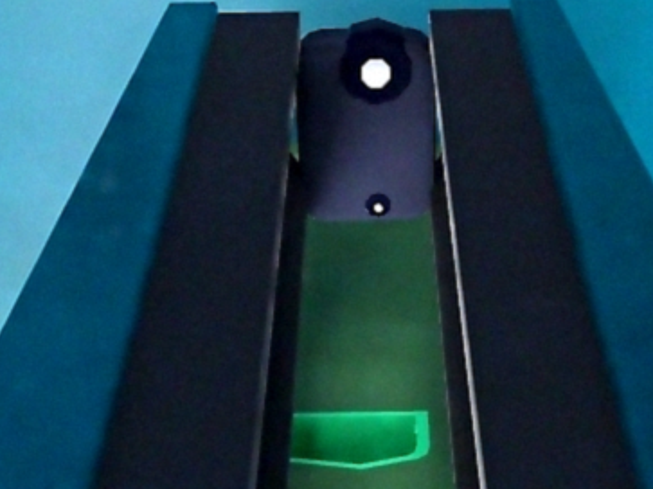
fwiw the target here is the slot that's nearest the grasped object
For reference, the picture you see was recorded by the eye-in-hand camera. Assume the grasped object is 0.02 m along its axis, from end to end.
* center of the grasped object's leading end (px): [368, 215]
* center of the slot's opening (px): [348, 440]
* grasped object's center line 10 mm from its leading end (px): [367, 120]
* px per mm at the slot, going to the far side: 7.3
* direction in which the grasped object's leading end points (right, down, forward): [0.00, 0.93, 0.36]
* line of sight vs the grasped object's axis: 63.0°
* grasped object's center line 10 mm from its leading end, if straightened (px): [369, 132]
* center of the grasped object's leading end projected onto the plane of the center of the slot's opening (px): [367, 425]

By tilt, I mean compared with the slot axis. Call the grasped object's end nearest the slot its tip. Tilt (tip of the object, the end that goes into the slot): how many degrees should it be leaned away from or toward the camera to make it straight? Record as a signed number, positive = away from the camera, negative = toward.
13.4°

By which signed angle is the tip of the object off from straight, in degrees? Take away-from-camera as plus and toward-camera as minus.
-13.4°

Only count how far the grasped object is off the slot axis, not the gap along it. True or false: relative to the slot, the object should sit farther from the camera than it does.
False
